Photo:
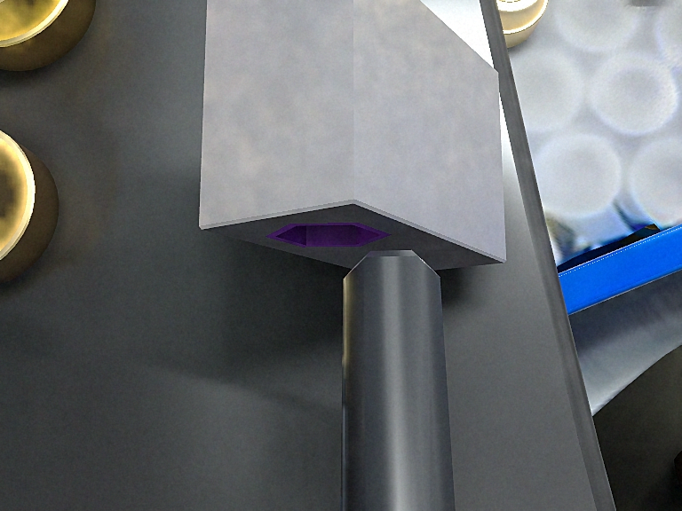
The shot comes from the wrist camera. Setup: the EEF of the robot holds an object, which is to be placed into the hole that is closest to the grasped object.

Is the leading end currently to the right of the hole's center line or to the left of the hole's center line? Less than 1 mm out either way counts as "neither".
Right
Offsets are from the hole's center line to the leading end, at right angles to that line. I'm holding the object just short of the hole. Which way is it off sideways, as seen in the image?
Right.
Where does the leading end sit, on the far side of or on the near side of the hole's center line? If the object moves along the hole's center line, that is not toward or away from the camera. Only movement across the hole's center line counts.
Near side
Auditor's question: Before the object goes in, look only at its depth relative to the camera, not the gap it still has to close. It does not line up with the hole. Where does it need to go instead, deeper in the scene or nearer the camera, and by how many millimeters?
Deeper in the scene, 8.0 mm
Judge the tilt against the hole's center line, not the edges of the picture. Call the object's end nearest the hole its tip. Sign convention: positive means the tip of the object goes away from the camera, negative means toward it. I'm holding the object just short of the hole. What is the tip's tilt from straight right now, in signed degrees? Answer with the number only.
20.9
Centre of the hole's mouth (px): (328, 235)
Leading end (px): (391, 268)
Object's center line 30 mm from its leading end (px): (395, 433)
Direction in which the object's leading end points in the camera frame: [0.01, -0.85, 0.53]
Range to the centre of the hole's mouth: 14.4 cm
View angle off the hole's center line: 77.6°
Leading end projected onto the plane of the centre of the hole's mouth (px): (390, 225)
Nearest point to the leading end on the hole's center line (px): (327, 276)
